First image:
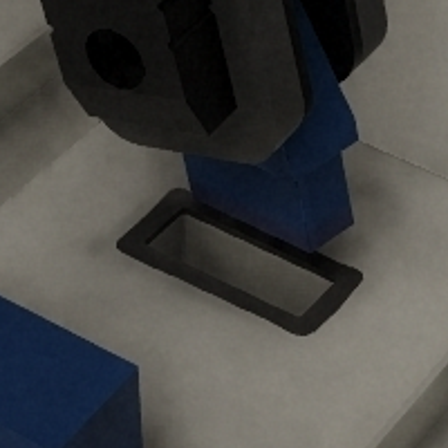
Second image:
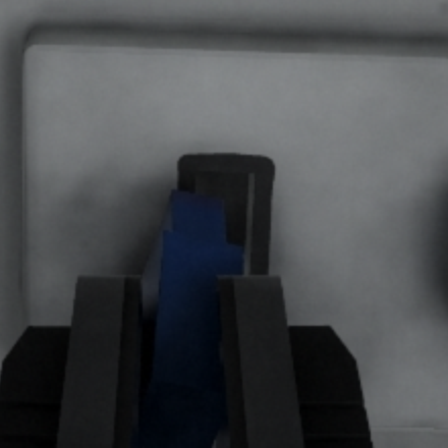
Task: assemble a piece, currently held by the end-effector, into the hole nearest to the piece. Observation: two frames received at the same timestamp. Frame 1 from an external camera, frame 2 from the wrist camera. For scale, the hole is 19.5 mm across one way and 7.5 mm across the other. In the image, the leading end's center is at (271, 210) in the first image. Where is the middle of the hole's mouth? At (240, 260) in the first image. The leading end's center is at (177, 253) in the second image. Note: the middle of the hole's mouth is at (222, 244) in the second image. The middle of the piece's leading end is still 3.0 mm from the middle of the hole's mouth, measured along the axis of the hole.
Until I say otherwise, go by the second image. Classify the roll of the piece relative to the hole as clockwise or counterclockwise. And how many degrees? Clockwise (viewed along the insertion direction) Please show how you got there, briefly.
Across its leading end, its midline runs from (152, 248) to (202, 258)
Matched to the hole, that would run from (151, 252) to (203, 253)
So it's rolled about 13° clockwise
Final answer: 13° clockwise
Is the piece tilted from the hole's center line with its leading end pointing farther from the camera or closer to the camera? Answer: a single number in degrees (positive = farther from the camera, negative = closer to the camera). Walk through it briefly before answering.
If it were straight, the piece would be seen about 25° from end-on
It's seen about 39° from end-on
Its rear end leans 39 - 25 = 14° farther from the camera, so its leading end points closer to the camera
Final answer: -14
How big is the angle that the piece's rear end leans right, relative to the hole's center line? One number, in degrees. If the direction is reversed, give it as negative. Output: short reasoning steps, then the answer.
Leading end at (177, 253)
20 mm back along its center line: (178, 372)
If it were straight, that would be at (177, 335)
The difference has a component of 0.0 px left
At about 9.4 px/mm, that's 0.0 / 9.4 = 0.0 mm
Its rear end leans asin(0.0 / 20) = 0° that way
Final answer: 0
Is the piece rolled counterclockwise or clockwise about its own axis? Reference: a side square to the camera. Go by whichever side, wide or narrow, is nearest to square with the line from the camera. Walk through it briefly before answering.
Across its leading end, its midline runs from (152, 248) to (202, 258)
Square to the camera, that would run from (151, 253) to (203, 252)
So it's rolled about 16° clockwise
Final answer: Clockwise
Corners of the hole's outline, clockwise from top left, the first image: (141, 243), (183, 205), (339, 277), (300, 318)
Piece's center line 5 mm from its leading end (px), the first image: (263, 170)
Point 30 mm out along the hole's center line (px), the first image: (250, 23)
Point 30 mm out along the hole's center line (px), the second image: (232, 372)
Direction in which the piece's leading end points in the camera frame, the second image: [-0.01, -0.52, 0.85]
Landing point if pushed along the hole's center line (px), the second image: (177, 242)
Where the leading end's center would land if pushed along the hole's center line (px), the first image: (270, 231)
